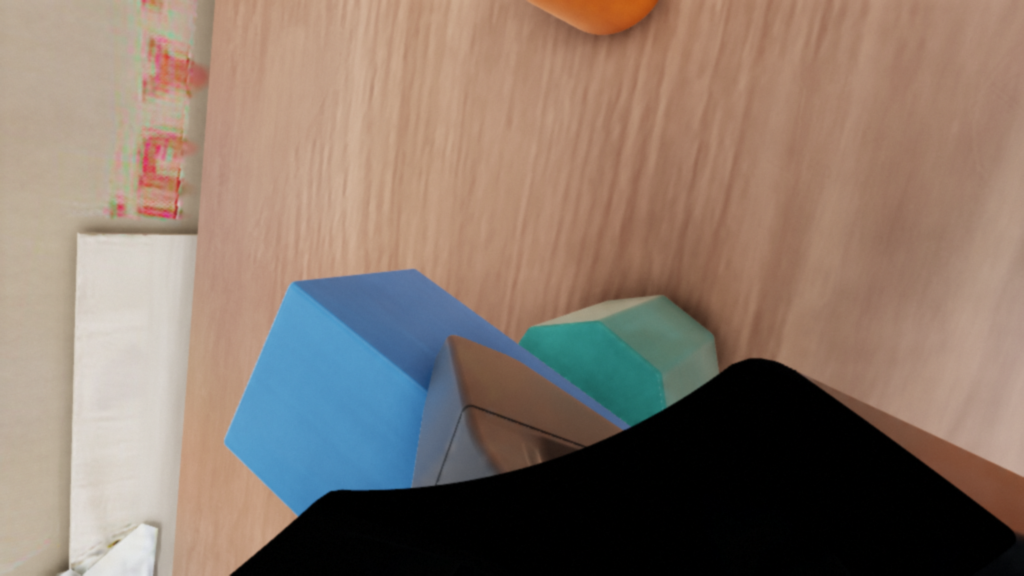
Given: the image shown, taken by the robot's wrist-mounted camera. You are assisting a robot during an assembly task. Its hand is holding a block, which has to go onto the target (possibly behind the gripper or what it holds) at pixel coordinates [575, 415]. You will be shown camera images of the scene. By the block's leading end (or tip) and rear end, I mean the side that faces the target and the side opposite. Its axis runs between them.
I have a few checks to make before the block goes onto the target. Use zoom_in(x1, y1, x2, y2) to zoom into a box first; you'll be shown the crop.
zoom_in(180, 26, 730, 576)
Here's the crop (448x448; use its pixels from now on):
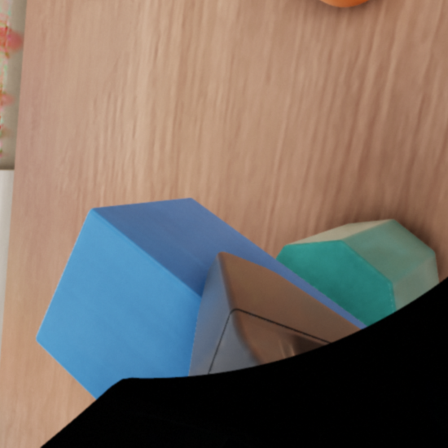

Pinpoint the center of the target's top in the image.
[322, 317]

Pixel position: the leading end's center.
[270, 335]

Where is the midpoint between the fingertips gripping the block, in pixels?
[200, 351]

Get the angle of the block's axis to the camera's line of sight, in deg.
31 degrees

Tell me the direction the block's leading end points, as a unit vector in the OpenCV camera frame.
[0.44, -0.09, 0.89]

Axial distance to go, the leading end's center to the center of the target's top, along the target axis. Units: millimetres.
21.1 mm

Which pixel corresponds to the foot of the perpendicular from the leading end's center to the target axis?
[278, 346]

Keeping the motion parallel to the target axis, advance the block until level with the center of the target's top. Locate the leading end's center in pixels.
[315, 307]

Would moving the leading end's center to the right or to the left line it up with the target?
Right

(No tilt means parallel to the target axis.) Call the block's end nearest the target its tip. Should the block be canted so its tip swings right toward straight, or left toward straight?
Right

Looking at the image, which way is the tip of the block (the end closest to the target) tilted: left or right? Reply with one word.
left

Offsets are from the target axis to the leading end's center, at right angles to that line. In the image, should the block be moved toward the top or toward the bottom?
Bottom

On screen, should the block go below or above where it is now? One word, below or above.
below
